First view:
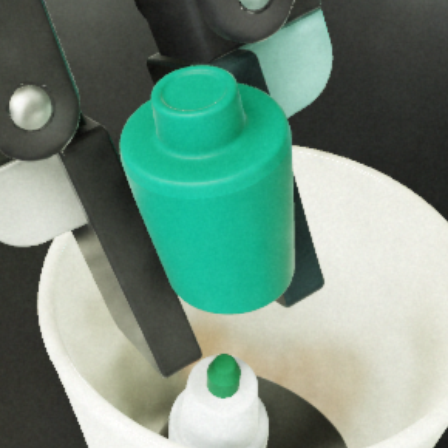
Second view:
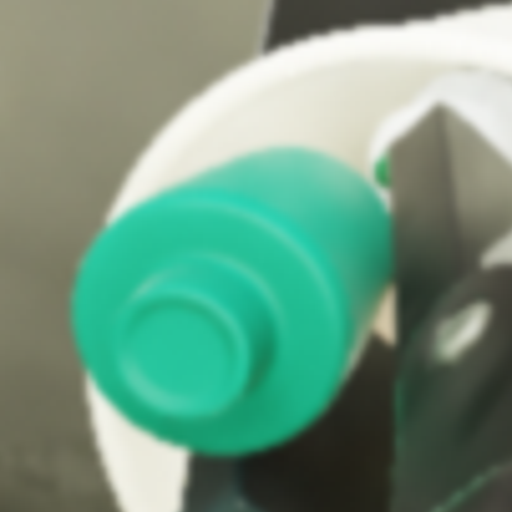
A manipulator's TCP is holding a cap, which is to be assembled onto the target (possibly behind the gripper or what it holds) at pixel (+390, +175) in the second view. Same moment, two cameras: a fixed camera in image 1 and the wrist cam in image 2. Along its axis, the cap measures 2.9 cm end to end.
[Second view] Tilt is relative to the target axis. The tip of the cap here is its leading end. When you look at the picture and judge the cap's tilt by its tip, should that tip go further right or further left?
The tip should go further right.
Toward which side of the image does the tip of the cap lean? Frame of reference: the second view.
Left
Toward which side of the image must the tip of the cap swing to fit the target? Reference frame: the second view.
Right
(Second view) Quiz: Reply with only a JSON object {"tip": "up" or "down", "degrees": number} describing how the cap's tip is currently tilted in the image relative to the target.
{"tip": "down", "degrees": 3.4}
